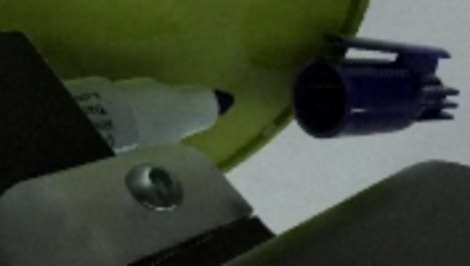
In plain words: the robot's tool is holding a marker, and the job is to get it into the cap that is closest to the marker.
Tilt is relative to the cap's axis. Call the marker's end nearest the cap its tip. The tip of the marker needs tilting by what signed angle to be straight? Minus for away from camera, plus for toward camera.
+6.8°

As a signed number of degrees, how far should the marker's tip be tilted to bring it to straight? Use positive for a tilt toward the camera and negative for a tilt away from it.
+6.8°

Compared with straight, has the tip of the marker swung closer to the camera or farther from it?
farther

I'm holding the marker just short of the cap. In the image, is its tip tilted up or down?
Up

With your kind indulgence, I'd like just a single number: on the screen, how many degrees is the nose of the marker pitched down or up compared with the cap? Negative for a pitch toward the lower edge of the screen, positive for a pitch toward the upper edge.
+7.7°

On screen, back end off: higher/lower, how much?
Lower, 7.7°
